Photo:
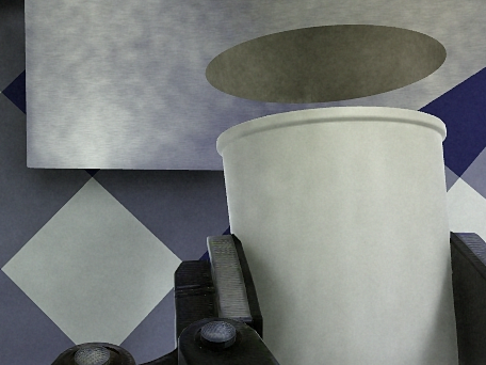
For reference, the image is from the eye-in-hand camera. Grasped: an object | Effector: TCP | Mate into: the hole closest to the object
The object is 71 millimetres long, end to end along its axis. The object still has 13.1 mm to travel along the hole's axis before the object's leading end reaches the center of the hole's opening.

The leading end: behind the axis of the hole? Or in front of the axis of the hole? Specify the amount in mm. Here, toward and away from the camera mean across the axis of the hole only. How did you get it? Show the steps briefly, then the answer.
Leading end at (328, 136), hole at (322, 69)
Gap along the axis ≈ 13.1 mm
Pushed straight in, it lands at (322, 76)
Its miss has a component of 7.2 px away from the viewer
Scale that way ≈ 1.56 px/mm
Offset = 7.2 / 1.56 = 4.6 mm
Answer: Behind, 4.6 mm

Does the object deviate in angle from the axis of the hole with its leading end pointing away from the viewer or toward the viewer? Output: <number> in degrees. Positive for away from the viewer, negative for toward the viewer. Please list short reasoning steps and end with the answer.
If it were straight, the object would be seen about 75° from end-on
It's seen about 76° from end-on
Its back end leans 76 - 75 = 1° away from the viewer, so its leading end points toward the viewer
Answer: -1

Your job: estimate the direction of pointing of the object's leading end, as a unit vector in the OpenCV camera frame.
[-0.02, -0.96, 0.28]
